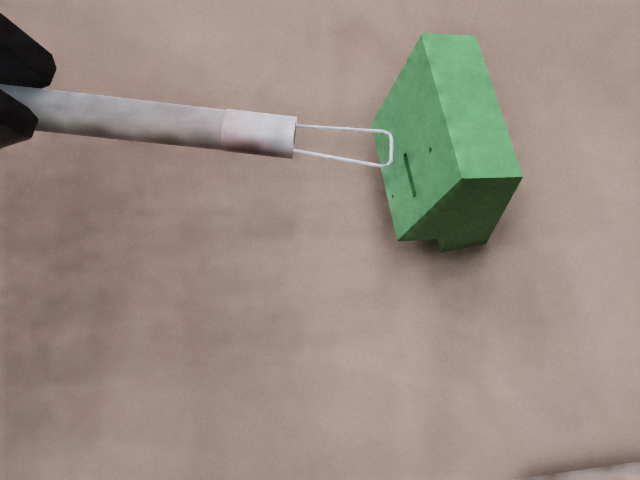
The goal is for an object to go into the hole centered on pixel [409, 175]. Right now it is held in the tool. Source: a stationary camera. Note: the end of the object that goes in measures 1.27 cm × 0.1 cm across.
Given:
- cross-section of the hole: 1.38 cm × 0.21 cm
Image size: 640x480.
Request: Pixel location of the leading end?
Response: (393, 149)
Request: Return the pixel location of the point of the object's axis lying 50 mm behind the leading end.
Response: (219, 130)
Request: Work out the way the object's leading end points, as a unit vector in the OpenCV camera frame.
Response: [0.99, 0.10, 0.03]
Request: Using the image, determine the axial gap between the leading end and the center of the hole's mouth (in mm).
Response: 2.0 mm
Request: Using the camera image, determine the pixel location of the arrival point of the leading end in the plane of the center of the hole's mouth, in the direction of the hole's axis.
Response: (399, 149)
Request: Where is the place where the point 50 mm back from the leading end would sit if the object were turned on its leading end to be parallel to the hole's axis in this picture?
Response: (216, 151)
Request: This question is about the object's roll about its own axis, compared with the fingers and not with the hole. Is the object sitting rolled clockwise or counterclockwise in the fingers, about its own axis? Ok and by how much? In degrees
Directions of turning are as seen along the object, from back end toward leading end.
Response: clockwise, 3°
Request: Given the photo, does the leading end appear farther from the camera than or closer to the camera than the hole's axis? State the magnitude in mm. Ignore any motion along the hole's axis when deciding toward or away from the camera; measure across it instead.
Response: farther, 6.6 mm
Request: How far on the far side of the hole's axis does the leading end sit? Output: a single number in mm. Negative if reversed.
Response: 6.6
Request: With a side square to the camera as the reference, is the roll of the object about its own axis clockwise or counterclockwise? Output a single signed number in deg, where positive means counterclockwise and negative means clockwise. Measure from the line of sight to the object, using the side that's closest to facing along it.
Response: 33
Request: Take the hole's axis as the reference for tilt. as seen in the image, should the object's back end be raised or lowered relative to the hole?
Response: it should be lowered.
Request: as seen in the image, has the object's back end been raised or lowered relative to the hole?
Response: it's been raised.
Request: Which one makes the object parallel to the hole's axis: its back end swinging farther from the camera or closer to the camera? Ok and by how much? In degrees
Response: closer, 15°
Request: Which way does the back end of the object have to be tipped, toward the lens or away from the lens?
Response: Toward the lens
